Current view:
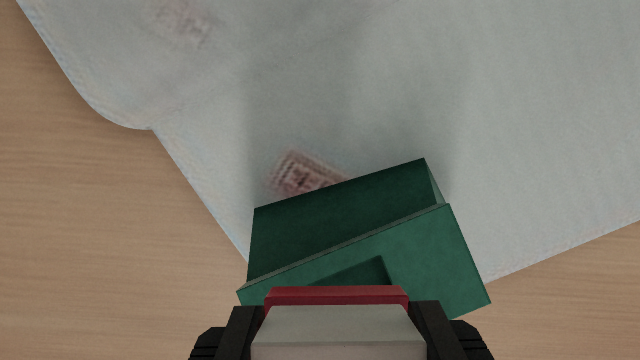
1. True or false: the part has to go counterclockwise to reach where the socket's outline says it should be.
True.

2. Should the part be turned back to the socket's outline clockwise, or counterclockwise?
counterclockwise

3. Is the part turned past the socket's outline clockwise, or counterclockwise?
clockwise

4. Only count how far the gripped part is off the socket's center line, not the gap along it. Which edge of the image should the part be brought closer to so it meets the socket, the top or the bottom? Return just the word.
bottom

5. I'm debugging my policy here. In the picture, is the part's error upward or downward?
Upward
